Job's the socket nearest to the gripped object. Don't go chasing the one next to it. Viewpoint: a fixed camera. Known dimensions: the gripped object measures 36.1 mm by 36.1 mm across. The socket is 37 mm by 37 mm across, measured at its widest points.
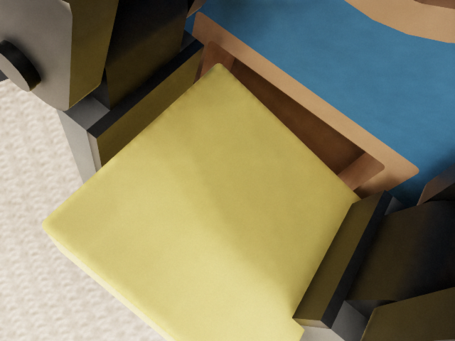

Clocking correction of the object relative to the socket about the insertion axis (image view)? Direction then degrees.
CCW 12 deg
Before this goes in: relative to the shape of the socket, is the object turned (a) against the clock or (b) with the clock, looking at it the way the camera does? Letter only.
b
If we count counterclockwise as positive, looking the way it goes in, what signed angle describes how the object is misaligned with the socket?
-12°
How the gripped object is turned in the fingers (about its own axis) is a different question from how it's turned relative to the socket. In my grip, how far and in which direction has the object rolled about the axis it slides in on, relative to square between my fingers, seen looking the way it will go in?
8° clockwise
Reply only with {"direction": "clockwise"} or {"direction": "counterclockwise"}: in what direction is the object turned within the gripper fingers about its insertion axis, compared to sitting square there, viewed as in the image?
{"direction": "clockwise"}
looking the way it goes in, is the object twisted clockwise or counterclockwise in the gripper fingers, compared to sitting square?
clockwise
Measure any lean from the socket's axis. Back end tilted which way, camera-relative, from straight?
Away from the camera.
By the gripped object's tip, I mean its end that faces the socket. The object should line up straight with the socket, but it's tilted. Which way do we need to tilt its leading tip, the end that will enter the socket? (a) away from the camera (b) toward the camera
a
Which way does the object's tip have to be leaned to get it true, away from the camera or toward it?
Away
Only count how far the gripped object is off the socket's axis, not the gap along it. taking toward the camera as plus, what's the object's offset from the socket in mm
-2.1 mm
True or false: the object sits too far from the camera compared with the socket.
True
